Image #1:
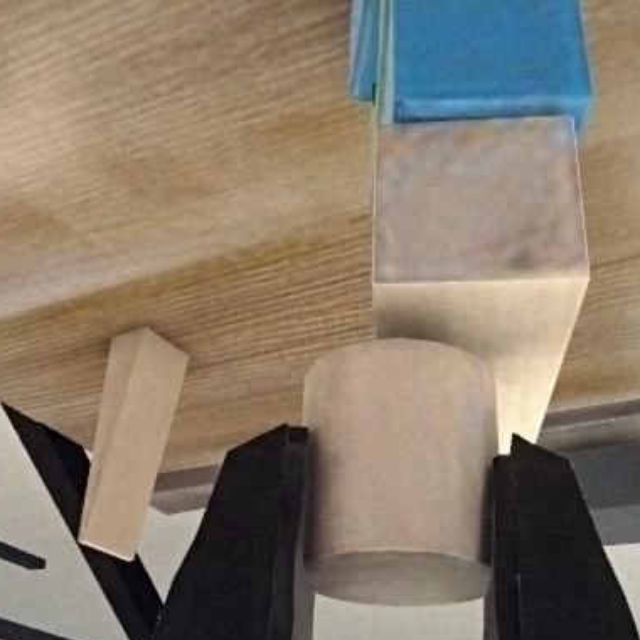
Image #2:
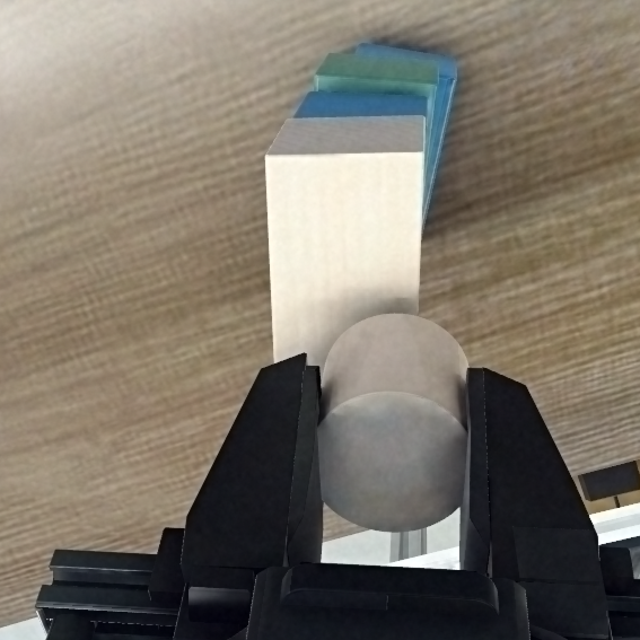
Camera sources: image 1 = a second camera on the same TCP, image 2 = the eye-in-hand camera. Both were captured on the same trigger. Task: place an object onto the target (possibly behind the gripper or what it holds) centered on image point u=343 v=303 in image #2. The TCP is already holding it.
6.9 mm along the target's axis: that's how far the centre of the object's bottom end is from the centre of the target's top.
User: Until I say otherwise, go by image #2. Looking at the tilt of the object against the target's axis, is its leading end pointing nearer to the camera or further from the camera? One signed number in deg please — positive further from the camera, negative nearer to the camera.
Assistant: 0

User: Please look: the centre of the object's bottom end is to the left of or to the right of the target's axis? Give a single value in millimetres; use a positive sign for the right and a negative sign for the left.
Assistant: 11.9

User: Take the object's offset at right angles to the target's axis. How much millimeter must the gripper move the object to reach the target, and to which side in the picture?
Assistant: 11.9 mm to the left

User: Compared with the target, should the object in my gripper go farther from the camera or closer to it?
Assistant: It should go closer to the camera.

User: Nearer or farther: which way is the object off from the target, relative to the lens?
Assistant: Farther
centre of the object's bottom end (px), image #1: [399, 385]
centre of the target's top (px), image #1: [465, 384]
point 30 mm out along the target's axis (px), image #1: [469, 561]
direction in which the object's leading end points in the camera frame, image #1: [0.05, -0.90, 0.44]
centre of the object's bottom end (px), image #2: [396, 378]
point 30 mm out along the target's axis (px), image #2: [330, 377]
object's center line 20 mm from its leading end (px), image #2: [393, 433]
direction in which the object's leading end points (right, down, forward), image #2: [0.12, -0.47, 0.87]
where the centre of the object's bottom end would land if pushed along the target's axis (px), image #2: [397, 361]
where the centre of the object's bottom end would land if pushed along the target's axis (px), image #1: [399, 345]
